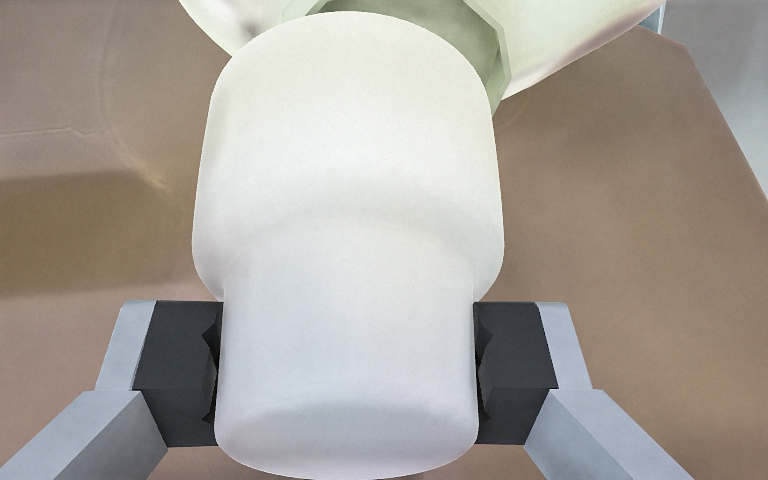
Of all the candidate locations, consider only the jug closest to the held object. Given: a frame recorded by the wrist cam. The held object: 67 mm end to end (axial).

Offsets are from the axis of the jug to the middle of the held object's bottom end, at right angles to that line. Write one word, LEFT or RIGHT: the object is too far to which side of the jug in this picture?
LEFT
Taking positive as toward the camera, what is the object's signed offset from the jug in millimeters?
-2.2 mm
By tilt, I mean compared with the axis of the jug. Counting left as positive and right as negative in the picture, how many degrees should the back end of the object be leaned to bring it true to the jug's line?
-2.0°
